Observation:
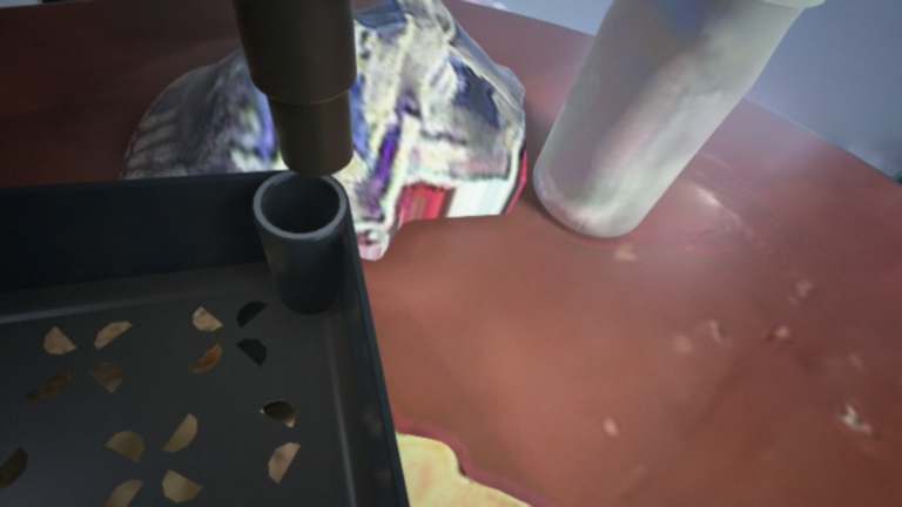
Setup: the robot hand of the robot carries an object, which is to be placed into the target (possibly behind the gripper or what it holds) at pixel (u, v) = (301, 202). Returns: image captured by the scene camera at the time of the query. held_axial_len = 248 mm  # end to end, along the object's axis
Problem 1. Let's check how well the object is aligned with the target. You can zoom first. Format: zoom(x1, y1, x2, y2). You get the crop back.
zoom(190, 10, 440, 260)
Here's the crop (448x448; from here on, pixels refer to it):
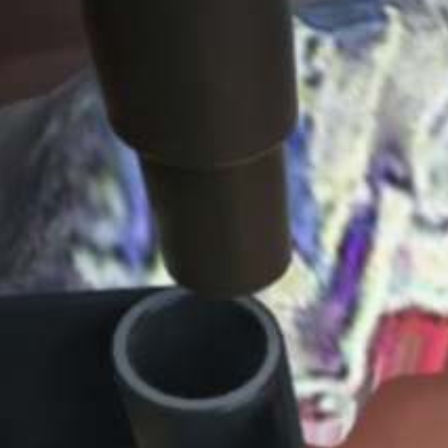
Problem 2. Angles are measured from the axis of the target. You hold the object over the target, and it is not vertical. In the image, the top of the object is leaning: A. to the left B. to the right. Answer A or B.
A
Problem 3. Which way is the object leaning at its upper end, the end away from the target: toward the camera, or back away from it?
Back away from it
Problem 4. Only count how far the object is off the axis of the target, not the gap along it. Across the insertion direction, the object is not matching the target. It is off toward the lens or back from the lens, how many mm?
Back from the lens, 7.0 mm.
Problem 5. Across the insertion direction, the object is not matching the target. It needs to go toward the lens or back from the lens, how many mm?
Toward the lens, 7.0 mm.
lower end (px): (229, 257)
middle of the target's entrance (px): (198, 344)
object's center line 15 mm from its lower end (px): (209, 134)
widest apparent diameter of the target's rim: 135 px
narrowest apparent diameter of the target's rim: 100 px
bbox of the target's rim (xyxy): [129, 295, 264, 396]
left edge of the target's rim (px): (128, 347)
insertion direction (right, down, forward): [-0.19, 0.54, 0.82]
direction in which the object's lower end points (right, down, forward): [-0.10, 0.60, 0.79]
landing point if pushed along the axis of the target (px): (231, 294)
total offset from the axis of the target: 8.1 mm
